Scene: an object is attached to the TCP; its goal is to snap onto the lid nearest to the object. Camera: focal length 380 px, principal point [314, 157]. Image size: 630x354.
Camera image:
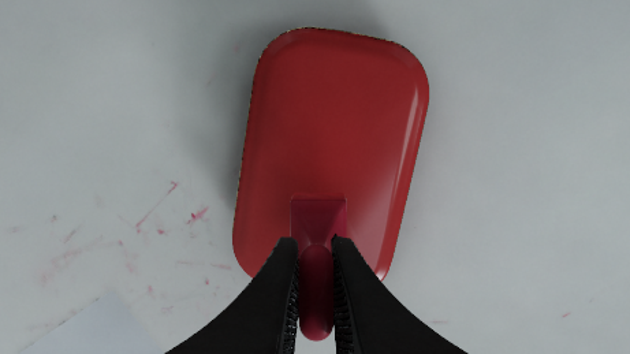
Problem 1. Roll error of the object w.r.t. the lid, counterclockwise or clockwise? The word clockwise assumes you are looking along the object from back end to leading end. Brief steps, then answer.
Across its leading end, its midline runs from [293, 240] to [344, 240]
Matched to the lid, that would run from [294, 235] to [344, 245]
So it's rolled about 10° counterclockwise
So: Counterclockwise
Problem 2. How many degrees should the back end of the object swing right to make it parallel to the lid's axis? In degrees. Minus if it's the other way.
-1
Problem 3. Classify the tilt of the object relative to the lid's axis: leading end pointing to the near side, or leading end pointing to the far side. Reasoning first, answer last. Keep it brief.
Leading end at [319, 240]
50 mm back along its center line: [316, 296]
If it were straight, that would be at [311, 311]
The difference has a component of 14.7 px to the near side
At about 3.15 px/mm, that's 14.7 / 3.15 = 4.7 mm
Its back end leans asin(4.7 / 50) = 5° that way, so its leading end points to the far side
So: Far side
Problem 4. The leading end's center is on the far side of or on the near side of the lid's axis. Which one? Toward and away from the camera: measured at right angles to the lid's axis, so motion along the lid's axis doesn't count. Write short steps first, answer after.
Leading end at [319, 240], lid at [324, 175]
Gap along the axis ≈ 28.0 mm
Pushed straight on, it lands at [321, 217]
Its miss has a component of 41.6 px to the far side
Scale that way ≈ 1.99 px/mm
Offset = 41.6 / 1.99 = 20.9 mm
So: Far side
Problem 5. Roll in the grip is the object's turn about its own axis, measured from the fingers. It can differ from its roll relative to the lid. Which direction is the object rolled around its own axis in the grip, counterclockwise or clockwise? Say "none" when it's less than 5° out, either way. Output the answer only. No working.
none
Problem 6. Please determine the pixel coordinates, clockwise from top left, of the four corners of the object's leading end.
[293, 191], [345, 191], [344, 287], [294, 287]
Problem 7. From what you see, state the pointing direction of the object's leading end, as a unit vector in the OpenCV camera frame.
[0.03, -0.10, 0.99]
